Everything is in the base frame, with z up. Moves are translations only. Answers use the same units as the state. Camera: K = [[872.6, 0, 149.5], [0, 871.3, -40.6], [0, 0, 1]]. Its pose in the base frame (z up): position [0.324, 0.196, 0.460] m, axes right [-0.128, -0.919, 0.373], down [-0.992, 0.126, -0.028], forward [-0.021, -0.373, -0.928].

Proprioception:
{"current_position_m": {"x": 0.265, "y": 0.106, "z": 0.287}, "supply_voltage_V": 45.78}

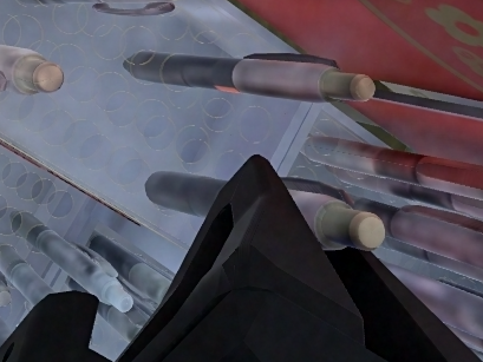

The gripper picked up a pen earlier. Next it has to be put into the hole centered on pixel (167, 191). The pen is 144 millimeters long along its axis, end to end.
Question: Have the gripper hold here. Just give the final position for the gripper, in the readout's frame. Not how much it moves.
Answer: {"x": 0.265, "y": 0.106, "z": 0.287}
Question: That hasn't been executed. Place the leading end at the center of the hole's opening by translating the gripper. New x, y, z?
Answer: {"x": 0.261, "y": 0.099, "z": 0.285}
